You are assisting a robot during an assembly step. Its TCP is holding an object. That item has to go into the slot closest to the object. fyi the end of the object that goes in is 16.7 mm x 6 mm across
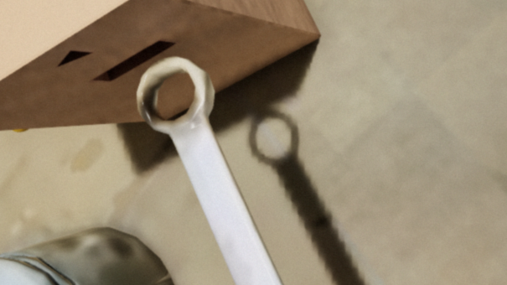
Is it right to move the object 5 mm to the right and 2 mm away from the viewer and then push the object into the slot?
Not yet. That move goes the wrong way. Swing the object's back end 9 deg away from the viewer, pivoting on its leading end. Turn it 7 deg anticlockwise, as seen from its back end. Move the object 5 mm to the left and 2 mm away from the viewer. Then push it straight in.

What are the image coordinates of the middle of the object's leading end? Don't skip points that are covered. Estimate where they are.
(161, 64)

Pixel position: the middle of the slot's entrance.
(134, 61)

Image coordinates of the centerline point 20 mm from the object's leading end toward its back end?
(197, 143)

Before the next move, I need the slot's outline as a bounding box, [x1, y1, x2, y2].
[91, 40, 177, 81]

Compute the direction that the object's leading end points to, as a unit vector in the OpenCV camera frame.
[-0.39, -0.84, 0.38]

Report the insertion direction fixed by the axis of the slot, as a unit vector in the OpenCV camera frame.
[-0.39, -0.89, 0.24]

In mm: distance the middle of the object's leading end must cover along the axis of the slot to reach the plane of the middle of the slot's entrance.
4 mm

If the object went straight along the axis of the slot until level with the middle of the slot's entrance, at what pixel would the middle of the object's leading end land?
(155, 49)

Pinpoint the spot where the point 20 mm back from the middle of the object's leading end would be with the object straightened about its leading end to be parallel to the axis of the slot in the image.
(197, 146)
